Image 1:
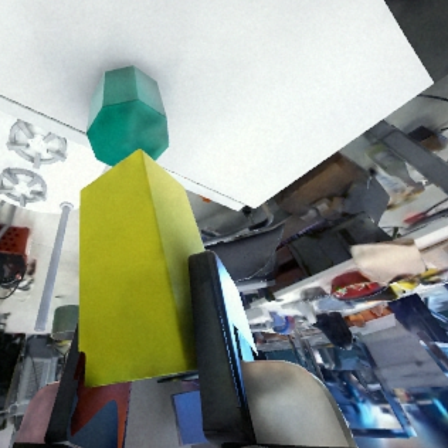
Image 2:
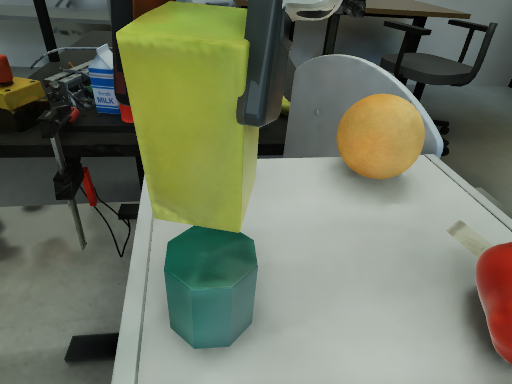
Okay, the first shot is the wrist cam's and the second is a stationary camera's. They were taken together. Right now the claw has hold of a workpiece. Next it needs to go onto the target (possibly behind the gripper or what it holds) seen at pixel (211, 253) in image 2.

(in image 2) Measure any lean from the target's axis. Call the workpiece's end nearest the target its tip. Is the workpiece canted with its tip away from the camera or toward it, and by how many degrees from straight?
Tip away from the camera, 7°
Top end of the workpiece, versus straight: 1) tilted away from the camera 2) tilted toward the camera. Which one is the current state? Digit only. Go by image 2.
2
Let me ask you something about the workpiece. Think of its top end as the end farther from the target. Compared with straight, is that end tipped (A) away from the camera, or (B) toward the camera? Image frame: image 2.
B
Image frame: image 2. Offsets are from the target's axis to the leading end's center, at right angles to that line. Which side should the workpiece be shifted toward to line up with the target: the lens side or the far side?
the far side
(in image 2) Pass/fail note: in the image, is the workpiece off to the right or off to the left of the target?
Off to the left
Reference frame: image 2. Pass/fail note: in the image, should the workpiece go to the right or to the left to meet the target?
To the right
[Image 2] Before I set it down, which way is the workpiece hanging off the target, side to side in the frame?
Left
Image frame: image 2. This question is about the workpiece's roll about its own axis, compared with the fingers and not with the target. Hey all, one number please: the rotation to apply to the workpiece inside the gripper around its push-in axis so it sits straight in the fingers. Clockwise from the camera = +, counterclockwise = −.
6°
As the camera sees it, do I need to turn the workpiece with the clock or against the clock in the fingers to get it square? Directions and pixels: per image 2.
with
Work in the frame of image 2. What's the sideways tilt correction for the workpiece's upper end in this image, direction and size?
Right, 2°
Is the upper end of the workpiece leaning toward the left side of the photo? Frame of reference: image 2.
Yes
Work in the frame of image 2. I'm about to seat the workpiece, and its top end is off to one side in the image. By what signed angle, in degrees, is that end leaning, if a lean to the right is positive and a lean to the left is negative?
-2°
